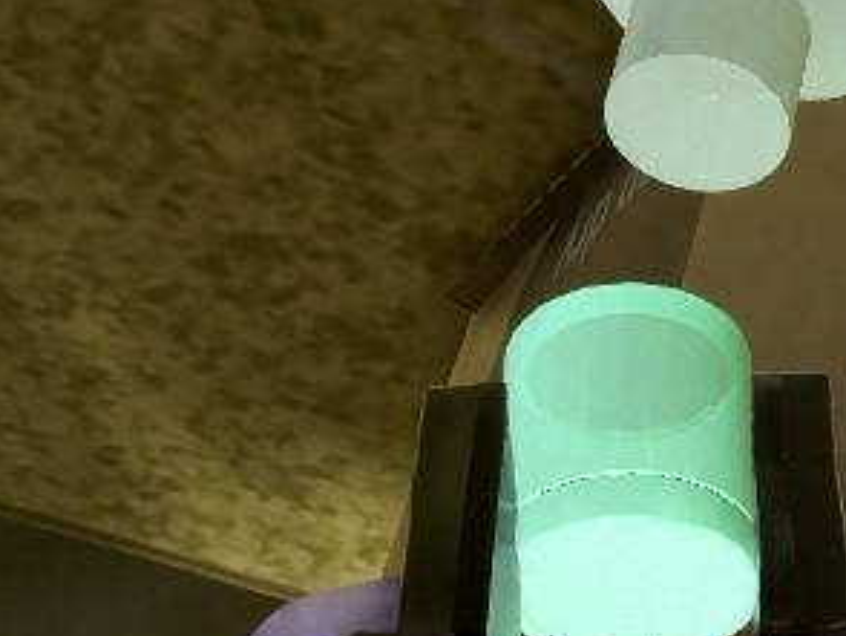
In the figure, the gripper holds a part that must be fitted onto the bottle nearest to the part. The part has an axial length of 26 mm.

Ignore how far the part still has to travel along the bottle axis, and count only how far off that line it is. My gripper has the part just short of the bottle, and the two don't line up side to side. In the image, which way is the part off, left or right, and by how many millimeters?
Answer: Left, 0.8 mm

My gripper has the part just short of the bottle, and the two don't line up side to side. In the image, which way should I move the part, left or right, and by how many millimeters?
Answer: Right, 0.8 mm

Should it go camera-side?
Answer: Yes.

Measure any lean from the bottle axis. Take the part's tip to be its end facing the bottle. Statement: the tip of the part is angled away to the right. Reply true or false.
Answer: false

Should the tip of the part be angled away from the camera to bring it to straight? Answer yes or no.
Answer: no

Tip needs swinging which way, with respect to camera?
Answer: Toward the camera.

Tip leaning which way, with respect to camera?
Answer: Away from the camera.
